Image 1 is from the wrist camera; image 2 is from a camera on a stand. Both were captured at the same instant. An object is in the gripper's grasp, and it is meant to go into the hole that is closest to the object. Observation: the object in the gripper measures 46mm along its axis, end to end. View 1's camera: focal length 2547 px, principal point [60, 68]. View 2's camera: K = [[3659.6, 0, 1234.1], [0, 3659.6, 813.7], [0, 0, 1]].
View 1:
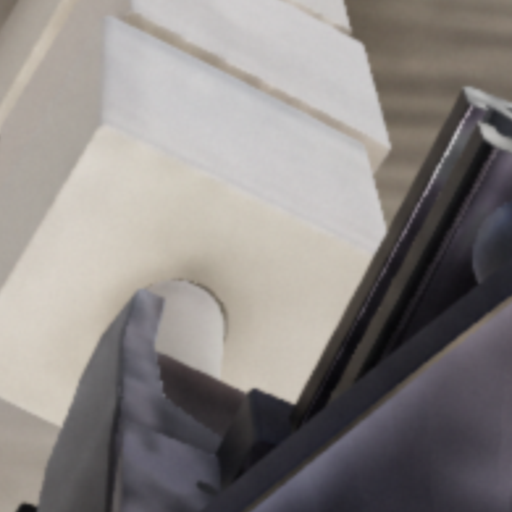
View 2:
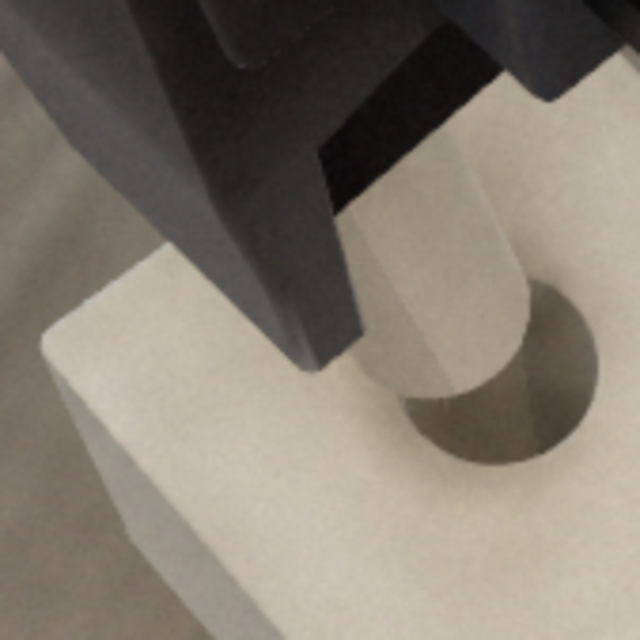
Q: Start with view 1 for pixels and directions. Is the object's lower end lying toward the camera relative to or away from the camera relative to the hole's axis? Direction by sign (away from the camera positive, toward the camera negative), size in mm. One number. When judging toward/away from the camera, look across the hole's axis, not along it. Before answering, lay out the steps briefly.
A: View 1: leading end at [175, 324], hole at [175, 326]
View 2: leading end at [436, 312], hole at [497, 367]
Let g be the gap along the axis, d the offset away from view 1's camera, and s the offset to the right in view 1
s ≈ 0.0 mm
In view 1 it looks -0.2 mm out along the axis: 0.47 g + 0.88 d = -0.2
In view 2 it looks 2.8 mm out along the axis: 0.4 g - 0.44 d + 0.81 s = 2.8
Solving: g = 4.3 mm, d = -2.5 mm
Answer: -2.5

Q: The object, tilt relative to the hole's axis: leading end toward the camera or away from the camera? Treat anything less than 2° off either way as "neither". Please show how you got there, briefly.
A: Leading end at [175, 324]
10 mm back along its center line: [169, 368]
If it were straight, that would be at [178, 379]
The difference has a component of 11.2 px toward the camera
At about 10.37 px/mm, that's 11.2 / 10.37 = 1.1 mm
Its back end leans asin(1.1 / 10) = 6° that way, so its leading end points away from the camera
Answer: away

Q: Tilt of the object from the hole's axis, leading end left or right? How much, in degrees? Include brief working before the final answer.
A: Leading end at [175, 324]
10 mm back along its center line: [169, 368]
If it were straight, that would be at [178, 379]
The difference has a component of 8.4 px left
At about 11.78 px/mm, that's 8.4 / 11.78 = 0.7 mm
Its back end leans asin(0.7 / 10) = 4° that way, so its leading end points right
Answer: 4° right
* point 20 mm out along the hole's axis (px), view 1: [182, 439]
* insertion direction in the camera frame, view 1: [0.01, -0.38, 0.93]
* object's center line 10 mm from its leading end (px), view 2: [386, 224]
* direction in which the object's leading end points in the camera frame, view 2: [0.00, 0.24, 0.97]
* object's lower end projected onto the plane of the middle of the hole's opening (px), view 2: [445, 350]
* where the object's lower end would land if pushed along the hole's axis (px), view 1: [174, 301]

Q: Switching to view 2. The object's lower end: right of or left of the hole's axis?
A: left
